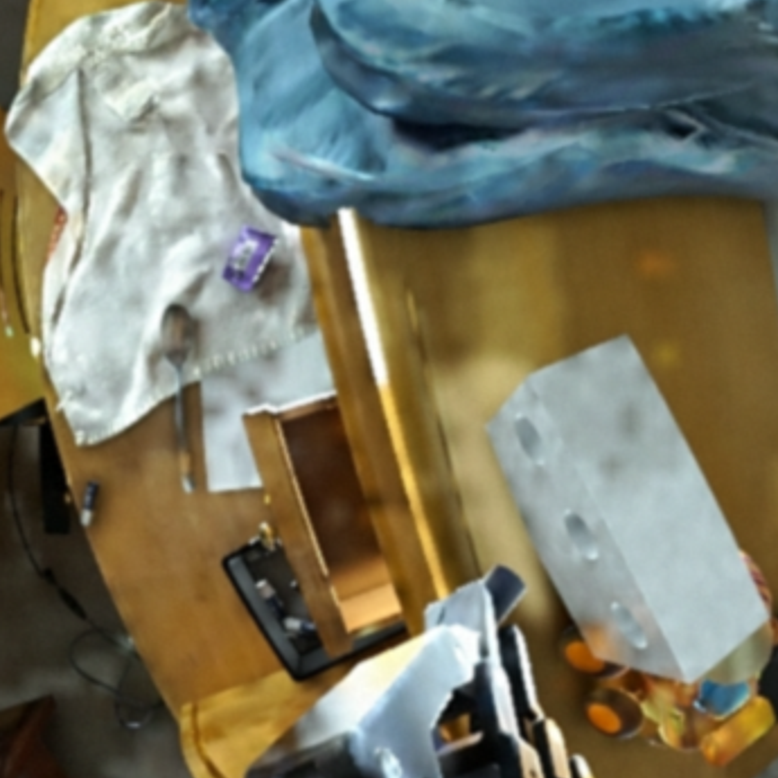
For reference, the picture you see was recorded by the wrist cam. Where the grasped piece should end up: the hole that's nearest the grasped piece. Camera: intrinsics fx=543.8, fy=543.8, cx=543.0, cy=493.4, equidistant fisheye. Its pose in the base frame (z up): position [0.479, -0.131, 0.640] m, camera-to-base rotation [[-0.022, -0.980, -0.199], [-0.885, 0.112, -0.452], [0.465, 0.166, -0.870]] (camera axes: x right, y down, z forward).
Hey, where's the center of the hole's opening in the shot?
(580, 534)
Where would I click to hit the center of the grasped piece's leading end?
(511, 576)
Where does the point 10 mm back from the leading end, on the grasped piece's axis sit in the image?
(494, 598)
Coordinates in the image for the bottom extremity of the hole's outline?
(594, 558)
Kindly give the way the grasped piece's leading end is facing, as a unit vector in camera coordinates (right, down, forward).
[0.57, -0.68, 0.47]
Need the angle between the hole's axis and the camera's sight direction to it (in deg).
68
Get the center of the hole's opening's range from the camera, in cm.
19.8 cm
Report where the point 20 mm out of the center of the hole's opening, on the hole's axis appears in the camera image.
(534, 561)
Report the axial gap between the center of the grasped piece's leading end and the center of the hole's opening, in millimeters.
29.0
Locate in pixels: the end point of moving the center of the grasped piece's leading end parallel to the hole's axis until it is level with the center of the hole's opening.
(576, 538)
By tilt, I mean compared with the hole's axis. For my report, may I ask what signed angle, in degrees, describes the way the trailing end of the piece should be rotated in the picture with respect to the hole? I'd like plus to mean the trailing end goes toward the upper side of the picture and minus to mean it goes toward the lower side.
+20°
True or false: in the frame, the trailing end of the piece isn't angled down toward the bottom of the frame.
False
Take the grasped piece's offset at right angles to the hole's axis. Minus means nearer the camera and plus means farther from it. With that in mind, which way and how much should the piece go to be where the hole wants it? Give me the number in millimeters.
-4.7 mm
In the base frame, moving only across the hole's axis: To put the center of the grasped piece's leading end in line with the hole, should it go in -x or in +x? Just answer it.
+x
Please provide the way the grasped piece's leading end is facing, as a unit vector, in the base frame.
[0.55, -0.79, -0.26]
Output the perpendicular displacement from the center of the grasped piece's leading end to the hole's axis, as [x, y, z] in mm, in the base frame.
[2.4, 0.9, 4.0]
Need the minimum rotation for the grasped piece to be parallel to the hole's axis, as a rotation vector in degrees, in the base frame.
[-14, -5, -14]
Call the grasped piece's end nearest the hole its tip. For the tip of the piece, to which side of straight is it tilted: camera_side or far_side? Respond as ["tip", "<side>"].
["tip", "far_side"]
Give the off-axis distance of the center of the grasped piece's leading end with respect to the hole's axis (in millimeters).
4.7
